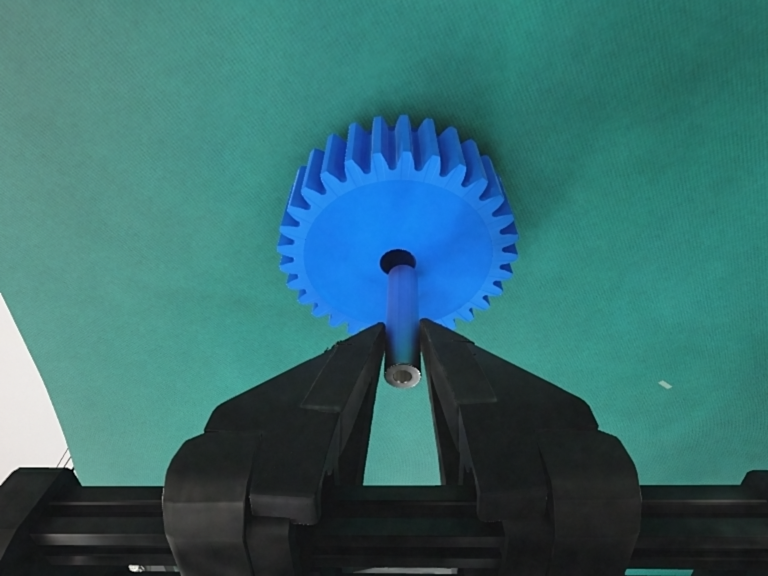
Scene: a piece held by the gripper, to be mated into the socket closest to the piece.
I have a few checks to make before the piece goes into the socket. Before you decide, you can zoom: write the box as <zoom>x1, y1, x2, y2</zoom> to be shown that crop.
<zoom>340, 220, 480, 360</zoom>
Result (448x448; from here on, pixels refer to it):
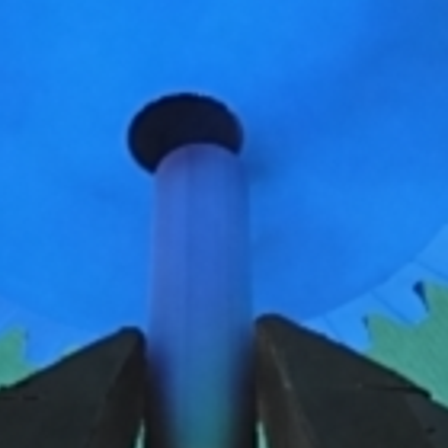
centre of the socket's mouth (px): (184, 138)
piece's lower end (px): (201, 180)
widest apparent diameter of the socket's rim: 109 px
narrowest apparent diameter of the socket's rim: 84 px
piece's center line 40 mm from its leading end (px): (200, 405)
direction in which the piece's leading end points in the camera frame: [0.03, -0.62, 0.79]
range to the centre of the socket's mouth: 19.1 cm
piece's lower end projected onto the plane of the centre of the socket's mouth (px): (200, 159)

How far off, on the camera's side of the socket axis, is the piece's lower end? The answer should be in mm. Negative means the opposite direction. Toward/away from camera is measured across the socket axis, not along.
-3.6

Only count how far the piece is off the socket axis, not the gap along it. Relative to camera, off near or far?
Far

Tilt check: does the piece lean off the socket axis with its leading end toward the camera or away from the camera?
away

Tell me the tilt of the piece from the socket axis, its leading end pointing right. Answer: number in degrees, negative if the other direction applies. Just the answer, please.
+2

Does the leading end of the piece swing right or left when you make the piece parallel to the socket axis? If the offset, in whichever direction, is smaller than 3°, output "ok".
ok

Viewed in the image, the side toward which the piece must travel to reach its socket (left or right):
Left

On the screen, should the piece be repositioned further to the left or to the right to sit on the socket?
It should be repositioned further to the left.
